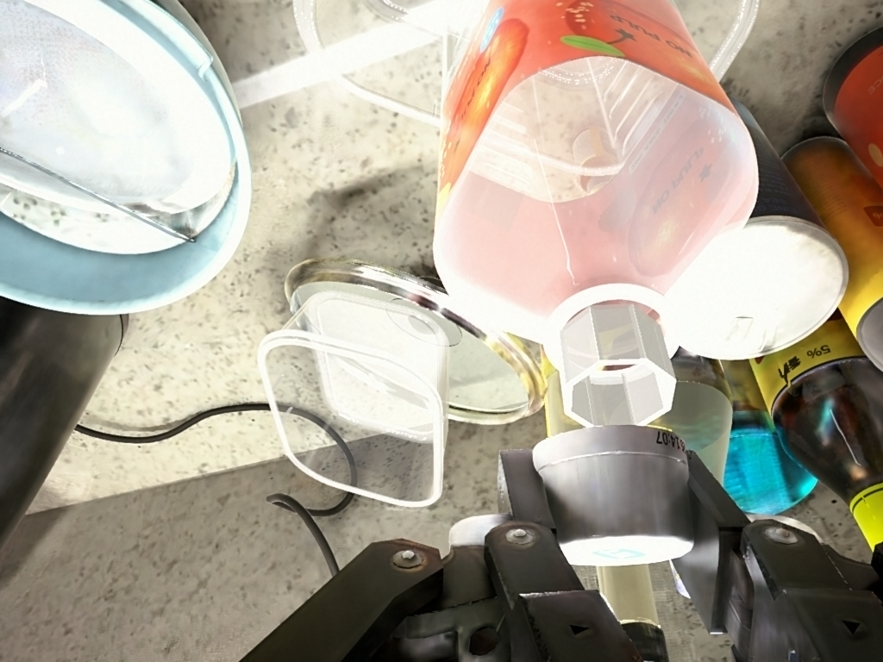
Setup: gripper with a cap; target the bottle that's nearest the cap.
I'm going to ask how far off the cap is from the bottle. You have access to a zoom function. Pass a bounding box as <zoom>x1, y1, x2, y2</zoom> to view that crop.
<zoom>400, 280, 730, 610</zoom>
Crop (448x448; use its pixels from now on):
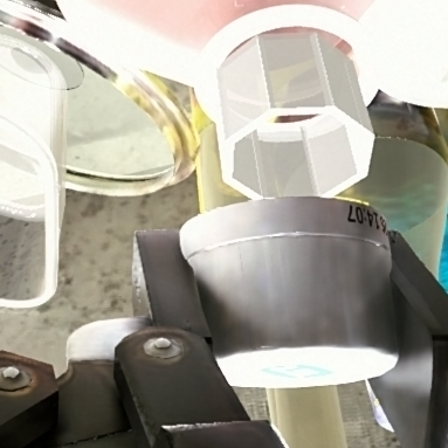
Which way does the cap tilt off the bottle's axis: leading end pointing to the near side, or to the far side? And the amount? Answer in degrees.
Near side, 21 degrees
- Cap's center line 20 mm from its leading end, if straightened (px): (300, 339)
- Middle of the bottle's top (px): (296, 158)
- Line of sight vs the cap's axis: 74 degrees
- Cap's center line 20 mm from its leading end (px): (295, 358)
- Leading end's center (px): (280, 227)
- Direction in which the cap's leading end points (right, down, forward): [-0.01, -0.90, 0.43]
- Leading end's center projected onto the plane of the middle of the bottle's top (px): (269, 162)
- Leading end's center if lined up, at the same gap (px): (309, 224)
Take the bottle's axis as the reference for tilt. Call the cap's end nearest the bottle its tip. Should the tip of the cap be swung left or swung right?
It should be swung left.
